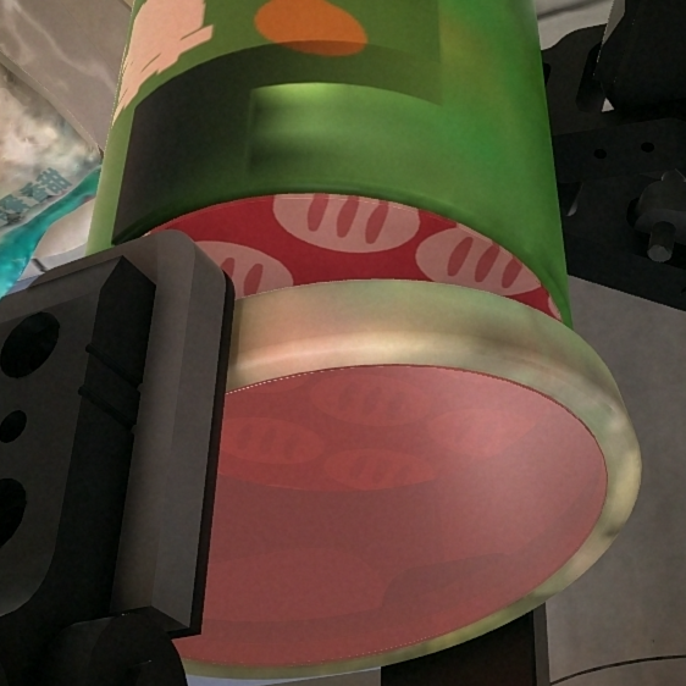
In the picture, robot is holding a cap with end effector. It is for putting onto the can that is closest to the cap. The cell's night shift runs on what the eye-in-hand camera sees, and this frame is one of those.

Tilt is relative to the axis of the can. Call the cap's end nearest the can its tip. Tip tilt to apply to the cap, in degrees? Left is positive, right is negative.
-11°

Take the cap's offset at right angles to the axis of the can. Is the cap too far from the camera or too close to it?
Too close to the camera, by 9.9 mm.

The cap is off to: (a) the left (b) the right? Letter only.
b

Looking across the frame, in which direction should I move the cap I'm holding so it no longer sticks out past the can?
To the left.

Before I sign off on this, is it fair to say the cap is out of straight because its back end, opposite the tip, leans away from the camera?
No

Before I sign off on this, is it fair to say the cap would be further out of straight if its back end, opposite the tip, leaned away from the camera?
No

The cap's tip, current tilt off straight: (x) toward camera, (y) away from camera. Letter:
y
